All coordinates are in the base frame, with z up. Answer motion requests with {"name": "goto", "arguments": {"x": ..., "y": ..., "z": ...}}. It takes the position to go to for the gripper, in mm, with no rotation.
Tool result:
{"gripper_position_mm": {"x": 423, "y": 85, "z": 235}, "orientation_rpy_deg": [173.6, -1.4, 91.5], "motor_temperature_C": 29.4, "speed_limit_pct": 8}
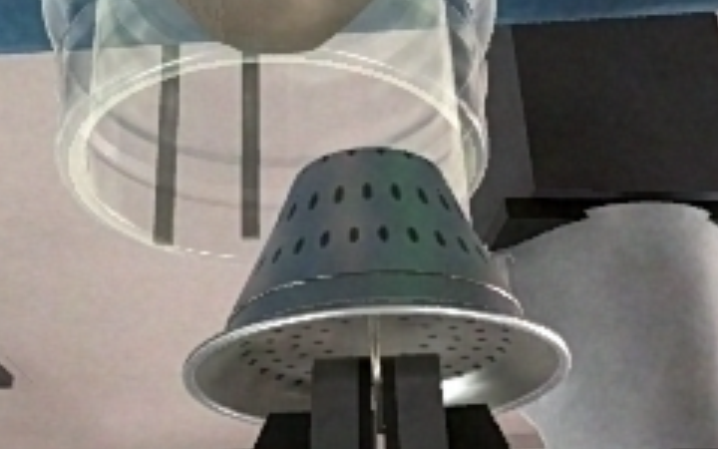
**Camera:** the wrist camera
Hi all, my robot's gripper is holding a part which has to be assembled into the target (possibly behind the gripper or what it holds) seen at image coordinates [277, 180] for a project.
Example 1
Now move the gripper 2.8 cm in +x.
{"name": "goto", "arguments": {"x": 451, "y": 85, "z": 235}}
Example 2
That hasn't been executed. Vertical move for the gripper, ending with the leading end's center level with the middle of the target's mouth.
{"name": "goto", "arguments": {"x": 423, "y": 85, "z": 235}}
